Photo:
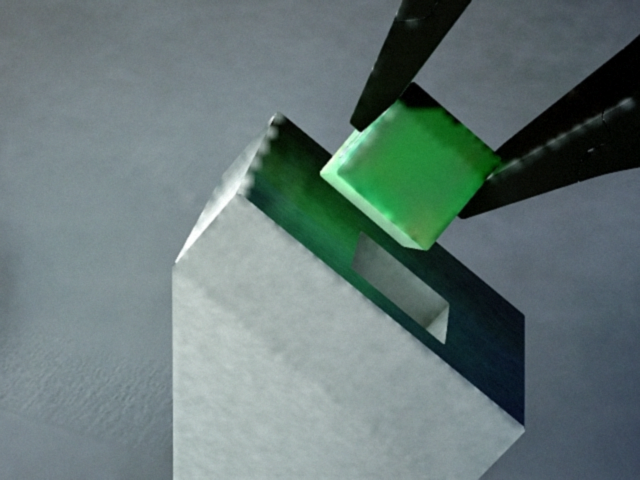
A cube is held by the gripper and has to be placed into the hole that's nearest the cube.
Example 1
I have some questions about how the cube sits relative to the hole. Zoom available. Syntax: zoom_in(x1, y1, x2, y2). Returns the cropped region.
zoom_in(160, 90, 510, 440)
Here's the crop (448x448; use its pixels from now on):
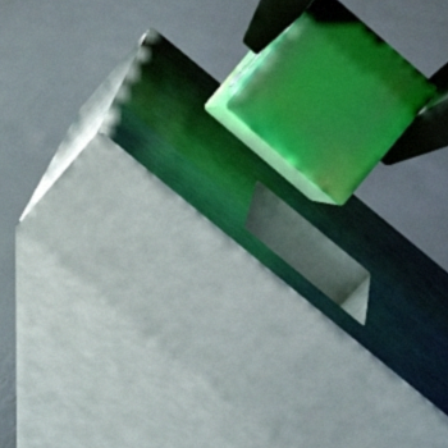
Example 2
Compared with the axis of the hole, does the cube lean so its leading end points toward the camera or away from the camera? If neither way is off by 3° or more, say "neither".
toward
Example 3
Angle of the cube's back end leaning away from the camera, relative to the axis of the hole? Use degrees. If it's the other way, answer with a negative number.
21
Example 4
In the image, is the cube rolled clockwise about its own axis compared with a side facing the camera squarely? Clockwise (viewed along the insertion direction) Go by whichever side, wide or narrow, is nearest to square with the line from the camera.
no
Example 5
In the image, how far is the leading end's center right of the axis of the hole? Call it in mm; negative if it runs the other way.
-16.7
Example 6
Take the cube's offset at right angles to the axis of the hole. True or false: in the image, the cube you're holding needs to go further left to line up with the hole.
False
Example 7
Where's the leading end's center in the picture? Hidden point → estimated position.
(270, 156)
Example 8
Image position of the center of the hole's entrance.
(309, 251)
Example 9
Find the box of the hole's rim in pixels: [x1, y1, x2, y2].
[243, 179, 370, 326]
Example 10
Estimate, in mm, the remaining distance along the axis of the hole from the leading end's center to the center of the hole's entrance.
9.2 mm
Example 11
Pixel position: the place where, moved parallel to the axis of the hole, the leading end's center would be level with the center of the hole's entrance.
(237, 192)
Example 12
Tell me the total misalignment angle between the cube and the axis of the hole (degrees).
22°
